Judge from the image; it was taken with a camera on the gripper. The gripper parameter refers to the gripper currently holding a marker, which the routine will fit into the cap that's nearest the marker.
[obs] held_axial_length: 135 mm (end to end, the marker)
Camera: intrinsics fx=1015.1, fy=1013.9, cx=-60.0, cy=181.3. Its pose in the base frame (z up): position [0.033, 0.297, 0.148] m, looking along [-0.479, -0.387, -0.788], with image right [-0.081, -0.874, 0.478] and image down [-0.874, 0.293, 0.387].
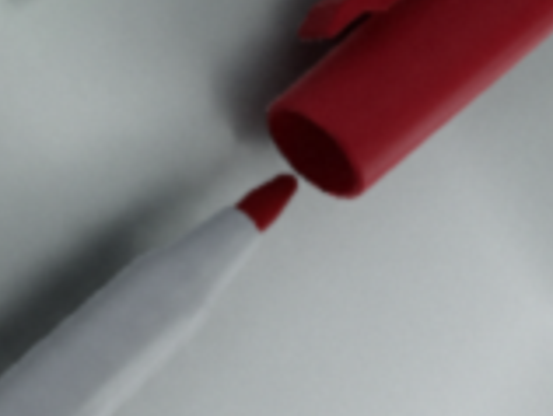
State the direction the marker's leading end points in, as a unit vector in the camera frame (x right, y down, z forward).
[0.75, -0.63, 0.19]
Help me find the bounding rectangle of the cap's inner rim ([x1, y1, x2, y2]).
[270, 109, 355, 194]
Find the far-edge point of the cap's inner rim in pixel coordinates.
[294, 167]
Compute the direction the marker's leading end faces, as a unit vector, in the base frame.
[0.40, -0.92, -0.04]
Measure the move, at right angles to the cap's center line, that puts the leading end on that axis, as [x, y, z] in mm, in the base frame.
[2.3, 1.0, 1.4]
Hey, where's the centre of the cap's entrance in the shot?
[311, 152]
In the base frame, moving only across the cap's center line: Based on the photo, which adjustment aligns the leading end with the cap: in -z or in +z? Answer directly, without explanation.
+z
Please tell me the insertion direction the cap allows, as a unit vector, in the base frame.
[0.40, -0.91, 0.01]
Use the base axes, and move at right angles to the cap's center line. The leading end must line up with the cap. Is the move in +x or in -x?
+x
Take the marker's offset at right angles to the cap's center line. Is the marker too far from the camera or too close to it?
Too far from the camera, by 2.8 mm.
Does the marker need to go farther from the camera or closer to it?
Closer to the camera, by 2.8 mm.
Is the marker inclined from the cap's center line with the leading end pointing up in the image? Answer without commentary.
Yes
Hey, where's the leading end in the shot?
[294, 176]
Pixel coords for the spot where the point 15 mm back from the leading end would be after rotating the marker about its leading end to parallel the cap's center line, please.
[170, 283]
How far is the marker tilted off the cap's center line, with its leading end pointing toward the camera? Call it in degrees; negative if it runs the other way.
-2
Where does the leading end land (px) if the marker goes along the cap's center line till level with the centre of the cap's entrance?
[306, 166]
